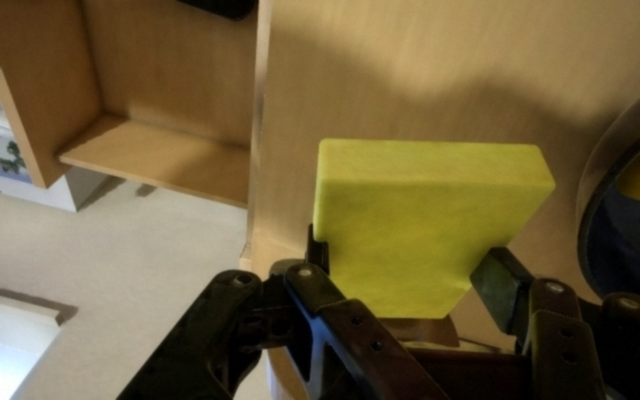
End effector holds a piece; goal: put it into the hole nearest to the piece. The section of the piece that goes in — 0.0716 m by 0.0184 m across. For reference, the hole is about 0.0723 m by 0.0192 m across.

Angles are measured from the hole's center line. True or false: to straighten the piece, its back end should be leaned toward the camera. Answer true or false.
false
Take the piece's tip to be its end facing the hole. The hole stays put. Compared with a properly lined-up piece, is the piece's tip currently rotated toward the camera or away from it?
The tip is rotated 12° away from the camera.
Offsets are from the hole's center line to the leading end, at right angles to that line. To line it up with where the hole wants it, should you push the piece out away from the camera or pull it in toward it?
Push out
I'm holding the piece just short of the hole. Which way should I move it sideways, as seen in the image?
Left.
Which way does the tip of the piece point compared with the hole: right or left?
Left
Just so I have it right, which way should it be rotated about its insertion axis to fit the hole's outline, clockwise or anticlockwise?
Clockwise
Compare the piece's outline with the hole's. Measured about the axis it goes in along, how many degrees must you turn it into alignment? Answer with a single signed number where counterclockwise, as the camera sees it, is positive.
-12 degrees
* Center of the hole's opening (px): (363, 330)
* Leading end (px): (375, 302)
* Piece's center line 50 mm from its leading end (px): (394, 257)
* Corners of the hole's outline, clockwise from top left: (308, 305), (422, 329), (422, 357), (301, 332)
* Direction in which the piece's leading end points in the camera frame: [-0.05, 0.59, 0.81]
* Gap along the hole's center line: 42.0 mm
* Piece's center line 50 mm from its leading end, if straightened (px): (393, 237)
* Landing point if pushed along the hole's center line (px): (364, 343)
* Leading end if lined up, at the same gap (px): (373, 289)
